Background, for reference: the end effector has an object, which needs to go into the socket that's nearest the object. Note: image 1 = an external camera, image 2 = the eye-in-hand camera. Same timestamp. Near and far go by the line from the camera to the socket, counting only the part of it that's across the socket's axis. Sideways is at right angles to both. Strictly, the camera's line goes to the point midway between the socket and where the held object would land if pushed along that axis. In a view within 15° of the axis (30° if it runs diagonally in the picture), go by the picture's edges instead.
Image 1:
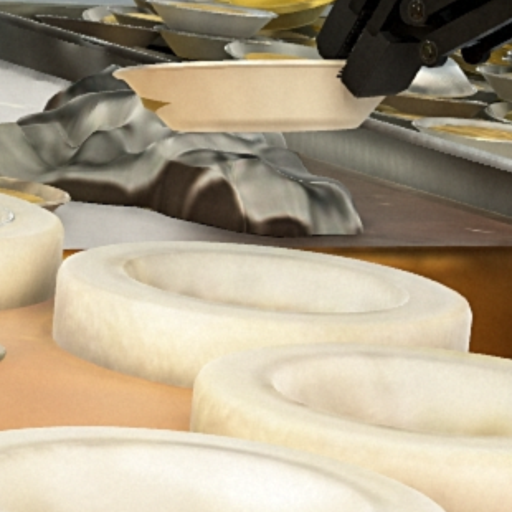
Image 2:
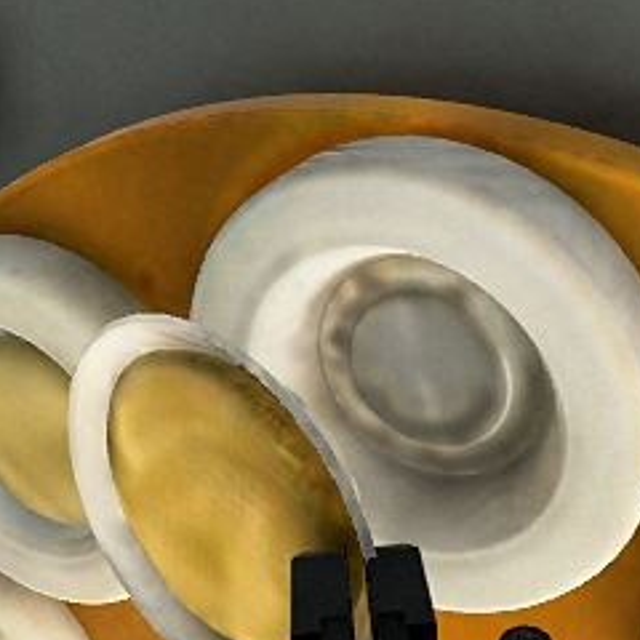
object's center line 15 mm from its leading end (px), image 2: [204, 522]
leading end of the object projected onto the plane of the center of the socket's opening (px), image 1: [250, 276]
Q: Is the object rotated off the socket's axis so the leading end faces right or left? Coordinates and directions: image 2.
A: right
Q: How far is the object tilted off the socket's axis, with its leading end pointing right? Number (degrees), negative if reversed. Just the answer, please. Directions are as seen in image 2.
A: +10
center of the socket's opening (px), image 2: [398, 408]
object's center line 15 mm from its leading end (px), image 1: [263, 68]
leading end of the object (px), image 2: [264, 482]
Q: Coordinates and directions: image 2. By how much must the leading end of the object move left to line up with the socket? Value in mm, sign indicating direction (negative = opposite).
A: -9
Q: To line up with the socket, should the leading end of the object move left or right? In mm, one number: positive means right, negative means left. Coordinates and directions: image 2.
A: +9
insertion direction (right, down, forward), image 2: [0.47, -0.39, 0.79]
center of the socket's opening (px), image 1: [266, 283]
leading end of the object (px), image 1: [265, 128]
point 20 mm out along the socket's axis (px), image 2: [353, 458]
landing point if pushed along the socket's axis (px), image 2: [359, 386]
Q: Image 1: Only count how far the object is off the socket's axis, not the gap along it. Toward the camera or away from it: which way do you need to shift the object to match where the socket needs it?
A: Toward
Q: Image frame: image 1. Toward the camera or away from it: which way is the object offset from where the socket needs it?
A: Away
